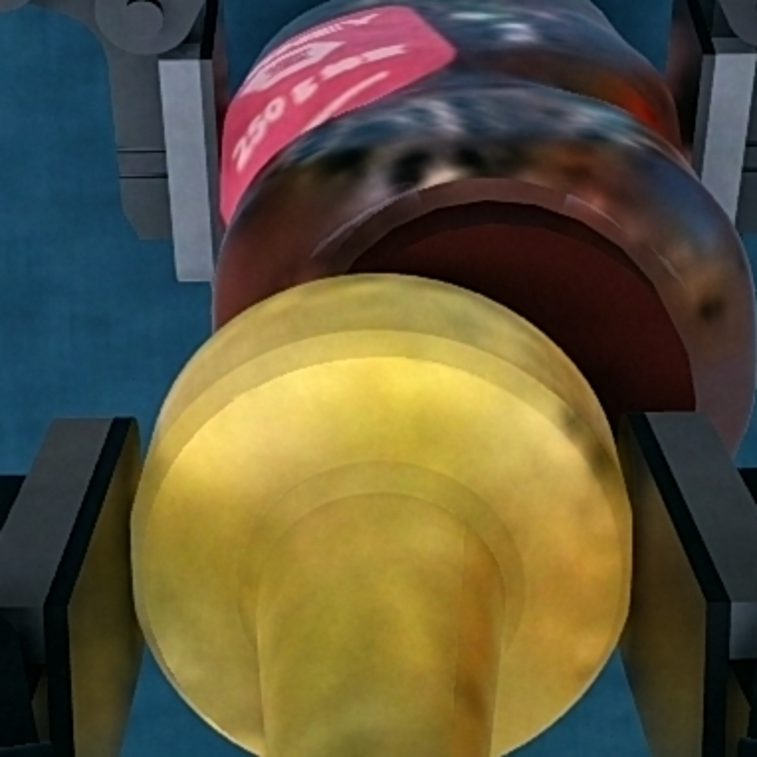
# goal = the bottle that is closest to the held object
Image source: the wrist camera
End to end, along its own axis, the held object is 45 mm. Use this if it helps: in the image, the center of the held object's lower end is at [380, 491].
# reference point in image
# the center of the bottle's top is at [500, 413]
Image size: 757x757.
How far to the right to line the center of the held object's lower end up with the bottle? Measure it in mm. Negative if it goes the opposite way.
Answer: 11.9
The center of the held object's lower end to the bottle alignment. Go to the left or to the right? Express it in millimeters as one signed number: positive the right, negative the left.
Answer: 11.9
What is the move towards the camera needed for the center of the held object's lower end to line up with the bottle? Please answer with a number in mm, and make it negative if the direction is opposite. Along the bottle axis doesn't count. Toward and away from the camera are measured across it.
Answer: 1.3
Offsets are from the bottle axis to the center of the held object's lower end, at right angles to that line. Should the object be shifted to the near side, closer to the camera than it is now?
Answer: Yes
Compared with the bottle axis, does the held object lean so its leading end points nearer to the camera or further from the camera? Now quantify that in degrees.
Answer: nearer, 3.5°
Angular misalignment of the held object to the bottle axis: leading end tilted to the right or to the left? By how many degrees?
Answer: right, 1.7°
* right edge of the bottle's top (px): [695, 384]
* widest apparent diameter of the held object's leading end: 471 px
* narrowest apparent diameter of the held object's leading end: 428 px
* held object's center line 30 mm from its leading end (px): [381, 682]
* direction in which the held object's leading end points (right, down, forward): [0.02, -0.26, 0.96]
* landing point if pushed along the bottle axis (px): [377, 444]
